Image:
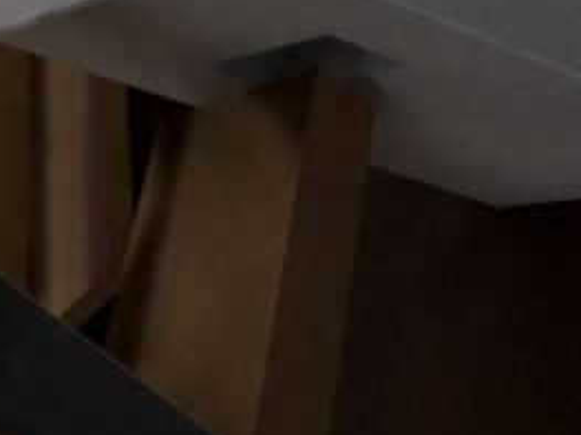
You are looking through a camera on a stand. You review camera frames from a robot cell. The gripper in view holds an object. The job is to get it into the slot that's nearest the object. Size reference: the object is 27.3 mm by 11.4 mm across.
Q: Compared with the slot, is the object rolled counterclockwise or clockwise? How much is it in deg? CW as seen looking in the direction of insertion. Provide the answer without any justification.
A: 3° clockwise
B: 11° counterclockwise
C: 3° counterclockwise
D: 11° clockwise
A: D

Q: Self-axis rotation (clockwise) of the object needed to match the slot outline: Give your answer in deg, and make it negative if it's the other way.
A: -11

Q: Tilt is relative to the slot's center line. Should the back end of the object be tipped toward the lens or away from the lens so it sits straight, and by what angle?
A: Away from the lens, 17°

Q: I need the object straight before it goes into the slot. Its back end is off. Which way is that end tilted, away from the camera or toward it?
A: Toward the camera.

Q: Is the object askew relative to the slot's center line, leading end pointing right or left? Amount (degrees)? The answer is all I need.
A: 0°

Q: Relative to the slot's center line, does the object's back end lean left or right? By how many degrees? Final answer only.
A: 0°

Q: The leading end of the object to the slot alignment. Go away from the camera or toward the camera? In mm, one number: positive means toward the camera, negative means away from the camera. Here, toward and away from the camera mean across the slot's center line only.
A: 4.3

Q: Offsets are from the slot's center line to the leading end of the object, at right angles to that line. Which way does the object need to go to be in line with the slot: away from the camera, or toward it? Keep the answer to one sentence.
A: It needs to go toward the camera.

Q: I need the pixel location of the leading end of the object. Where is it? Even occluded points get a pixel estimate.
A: [265, 114]

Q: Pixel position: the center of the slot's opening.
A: [302, 65]

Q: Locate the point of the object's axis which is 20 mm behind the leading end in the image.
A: [238, 256]

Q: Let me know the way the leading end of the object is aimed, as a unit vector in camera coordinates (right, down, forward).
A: [0.09, -0.78, 0.62]

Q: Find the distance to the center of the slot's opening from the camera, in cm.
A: 20.8 cm

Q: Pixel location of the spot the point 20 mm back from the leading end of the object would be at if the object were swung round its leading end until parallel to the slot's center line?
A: [235, 270]

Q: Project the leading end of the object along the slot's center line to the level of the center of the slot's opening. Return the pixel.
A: [274, 69]
